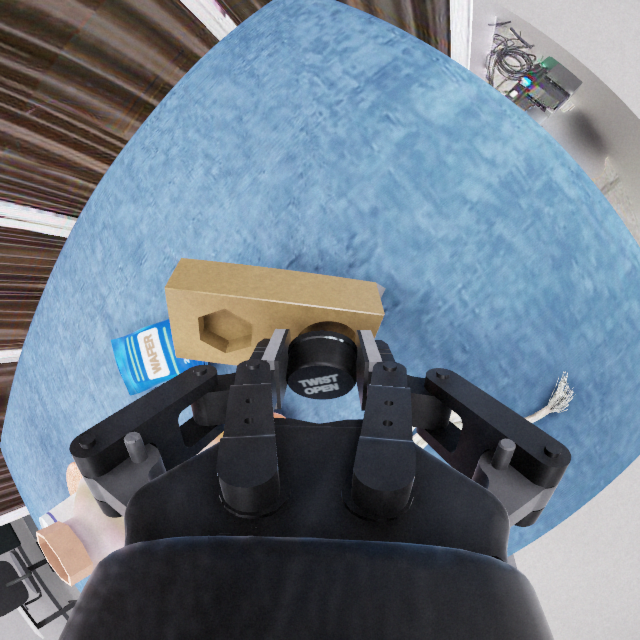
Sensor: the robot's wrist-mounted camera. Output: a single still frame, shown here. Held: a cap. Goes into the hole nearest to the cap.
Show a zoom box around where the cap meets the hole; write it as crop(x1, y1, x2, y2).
crop(220, 240, 400, 420)
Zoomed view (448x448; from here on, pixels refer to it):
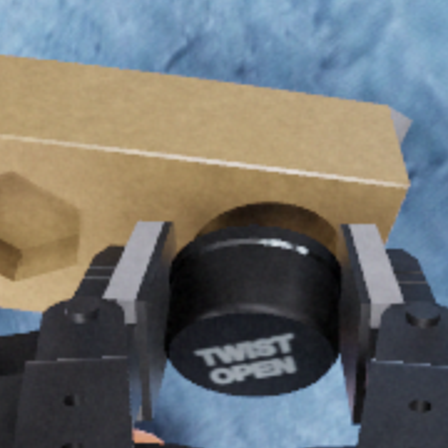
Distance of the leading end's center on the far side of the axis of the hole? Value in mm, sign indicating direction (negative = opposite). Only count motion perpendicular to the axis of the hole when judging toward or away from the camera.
-14.4
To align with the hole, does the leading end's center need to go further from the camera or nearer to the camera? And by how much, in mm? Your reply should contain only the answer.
14.4 mm further
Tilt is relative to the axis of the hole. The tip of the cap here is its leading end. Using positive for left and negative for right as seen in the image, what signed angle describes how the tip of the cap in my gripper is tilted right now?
-4°
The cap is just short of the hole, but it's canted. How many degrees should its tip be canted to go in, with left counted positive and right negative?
+4°
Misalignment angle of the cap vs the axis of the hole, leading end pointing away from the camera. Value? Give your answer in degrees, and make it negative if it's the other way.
-6
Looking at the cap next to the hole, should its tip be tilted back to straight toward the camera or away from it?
Its tip should be tilted back away from the camera.
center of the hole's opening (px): [266, 259]
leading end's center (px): [256, 281]
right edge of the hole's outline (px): [343, 254]
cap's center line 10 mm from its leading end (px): [254, 325]
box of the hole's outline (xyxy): [189, 202, 343, 309]
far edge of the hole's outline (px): [268, 309]
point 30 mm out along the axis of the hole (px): [273, 371]
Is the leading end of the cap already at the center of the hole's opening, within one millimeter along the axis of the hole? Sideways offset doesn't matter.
no
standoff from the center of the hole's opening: 19.4 mm
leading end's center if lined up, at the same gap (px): [270, 328]
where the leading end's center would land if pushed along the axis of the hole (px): [252, 211]
